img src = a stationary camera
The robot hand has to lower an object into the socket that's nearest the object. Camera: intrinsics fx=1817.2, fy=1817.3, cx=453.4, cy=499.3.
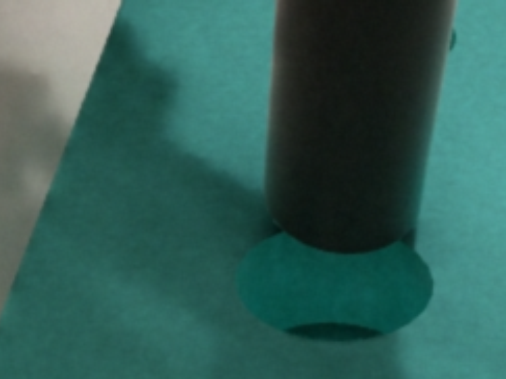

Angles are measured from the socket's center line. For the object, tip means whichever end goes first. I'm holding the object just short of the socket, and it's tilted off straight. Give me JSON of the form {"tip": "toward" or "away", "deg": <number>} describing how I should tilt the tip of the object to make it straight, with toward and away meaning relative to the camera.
{"tip": "toward", "deg": 14}
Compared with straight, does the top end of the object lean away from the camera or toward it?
toward
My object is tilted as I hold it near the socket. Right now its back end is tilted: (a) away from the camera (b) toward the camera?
b
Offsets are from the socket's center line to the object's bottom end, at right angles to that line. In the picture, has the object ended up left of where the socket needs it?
No
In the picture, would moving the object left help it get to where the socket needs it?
Yes
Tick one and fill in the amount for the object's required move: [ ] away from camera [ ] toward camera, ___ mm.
Toward camera, 14 mm
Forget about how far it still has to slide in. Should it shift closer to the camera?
Yes
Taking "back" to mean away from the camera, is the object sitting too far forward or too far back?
too far back
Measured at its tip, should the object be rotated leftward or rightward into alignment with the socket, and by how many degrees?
Rightward, 4°
